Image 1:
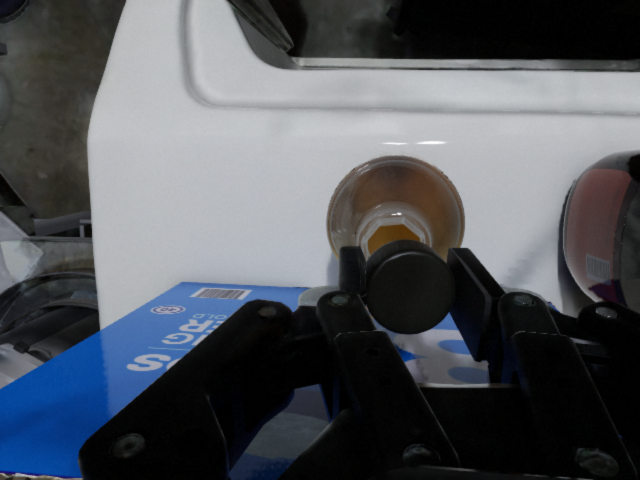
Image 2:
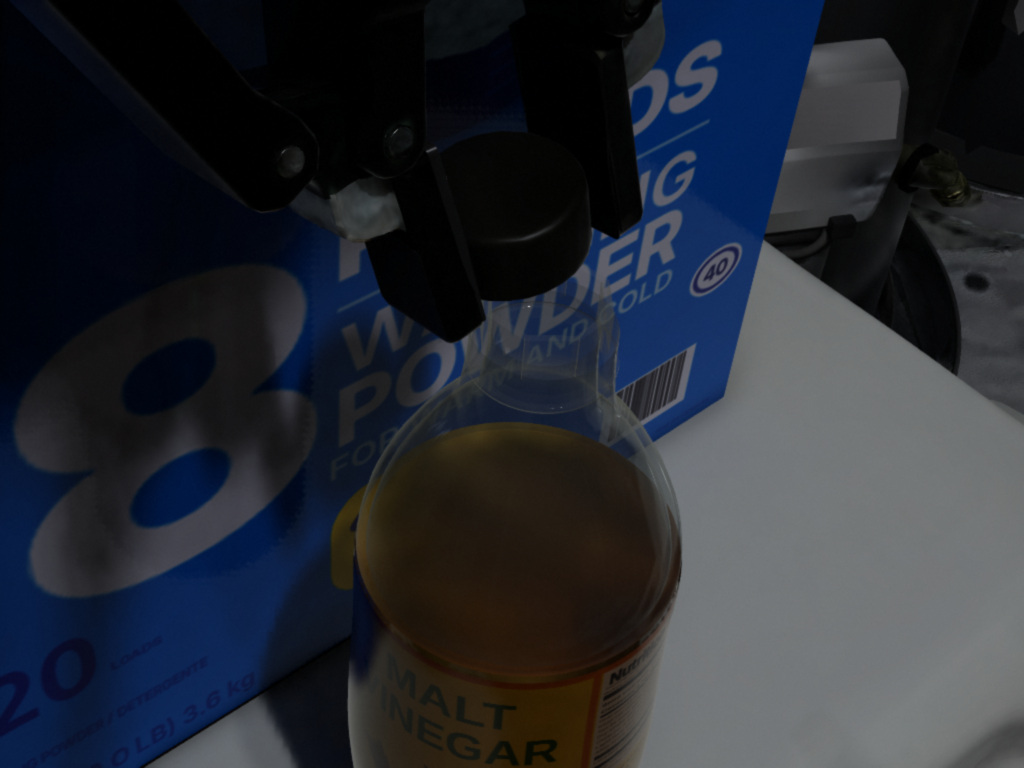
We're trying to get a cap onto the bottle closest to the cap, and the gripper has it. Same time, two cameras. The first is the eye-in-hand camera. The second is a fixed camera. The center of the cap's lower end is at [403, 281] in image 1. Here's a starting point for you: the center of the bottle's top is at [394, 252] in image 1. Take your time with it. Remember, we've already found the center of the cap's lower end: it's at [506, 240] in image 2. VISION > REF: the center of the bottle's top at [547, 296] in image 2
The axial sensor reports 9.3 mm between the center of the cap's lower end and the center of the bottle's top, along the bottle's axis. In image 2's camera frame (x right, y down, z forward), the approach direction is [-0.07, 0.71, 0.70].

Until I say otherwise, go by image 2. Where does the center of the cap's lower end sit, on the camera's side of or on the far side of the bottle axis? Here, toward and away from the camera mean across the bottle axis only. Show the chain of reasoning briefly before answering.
Leading end at [506, 240], bottle at [547, 296]
Gap along the axis ≈ 9.3 mm
Pushed straight on, it lands at [502, 280]
Its miss has a component of 10.9 px away from the camera
Scale that way ≈ 3.68 px/mm
Offset = 10.9 / 3.68 = 3.0 mm
=> far side
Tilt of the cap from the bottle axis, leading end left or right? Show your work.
Leading end at [506, 240]
10 mm back along its center line: [501, 197]
If it were straight, that would be at [510, 194]
The difference has a component of 8.2 px left
At about 5.89 px/mm, that's 8.2 / 5.89 = 1.4 mm
Its tail end leans asin(1.4 / 10) = 8° that way, so its leading end points right
=> right
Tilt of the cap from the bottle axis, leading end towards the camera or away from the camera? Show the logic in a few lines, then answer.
If it were straight, the cap would be seen about 51° from end-on
It's seen about 46° from end-on
Its tail end leans 51 - 46 = 5° towards the camera, so its leading end points away from the camera
=> away
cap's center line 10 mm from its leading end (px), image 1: [409, 290]
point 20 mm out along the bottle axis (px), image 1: [393, 265]
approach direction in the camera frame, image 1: [0.16, -0.18, 0.97]
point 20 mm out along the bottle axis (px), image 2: [558, 207]
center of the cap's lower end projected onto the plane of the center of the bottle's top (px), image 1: [403, 274]
